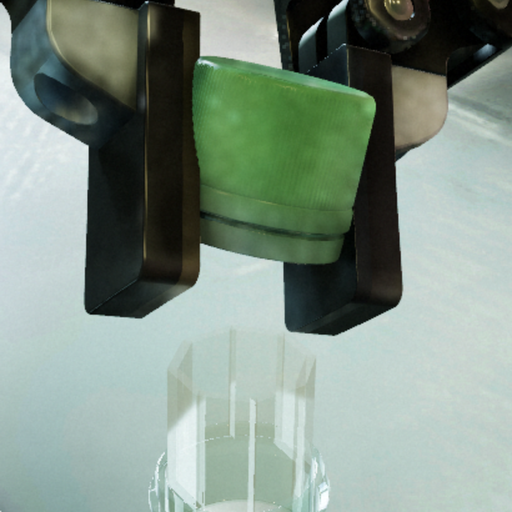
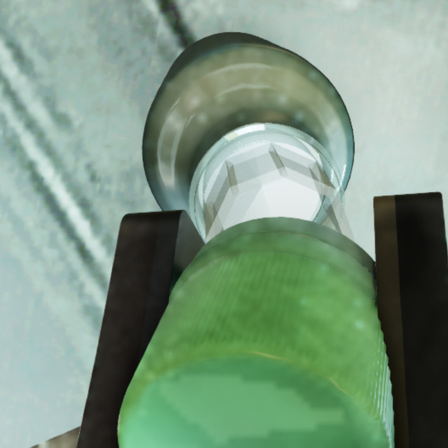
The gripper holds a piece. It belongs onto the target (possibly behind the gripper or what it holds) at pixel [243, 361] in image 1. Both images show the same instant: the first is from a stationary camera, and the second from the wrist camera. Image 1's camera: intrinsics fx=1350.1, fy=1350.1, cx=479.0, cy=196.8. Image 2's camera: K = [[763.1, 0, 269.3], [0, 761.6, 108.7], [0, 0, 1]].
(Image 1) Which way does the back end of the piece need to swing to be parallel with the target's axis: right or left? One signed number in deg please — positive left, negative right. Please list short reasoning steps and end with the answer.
Leading end at [249, 238]
20 mm back along its center line: [282, 96]
If it were straight, that would be at [251, 101]
The difference has a component of 31.4 px right
At about 7.65 px/mm, that's 31.4 / 7.65 = 4.1 mm
Its back end leans asin(4.1 / 20) = 12° that way, so its leading end points left
Final answer: 12
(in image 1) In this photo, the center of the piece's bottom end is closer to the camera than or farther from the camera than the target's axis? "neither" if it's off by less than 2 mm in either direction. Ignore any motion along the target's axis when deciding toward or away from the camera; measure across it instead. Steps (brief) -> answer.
Image 1: leading end at [249, 238], target at [243, 361]
Image 2: leading end at [287, 311], target at [280, 241]
Let g be the gap along the axis, d the offset away from image 1's camera, and s the offset to the right in image 1
s ≈ 0.6 mm
In image 1 it looks 16.6 mm out along the axis: 0.85 g + 0.53 d = 16.6
In image 2 it looks 7.7 mm out along the axis: 0.31 g + 0.81 d - 0.5 s = 7.7
Solving: g = 17.6 mm, d = 3.2 mm
Final answer: farther
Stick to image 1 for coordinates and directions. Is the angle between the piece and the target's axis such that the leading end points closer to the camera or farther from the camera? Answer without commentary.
closer
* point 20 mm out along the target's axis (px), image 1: [245, 233]
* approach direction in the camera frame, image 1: [-0.09, 0.91, 0.42]
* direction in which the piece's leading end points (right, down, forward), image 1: [-0.24, 0.96, 0.11]
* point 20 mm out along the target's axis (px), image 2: [300, 294]
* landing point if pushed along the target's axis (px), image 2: [272, 261]
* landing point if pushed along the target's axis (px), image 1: [247, 349]
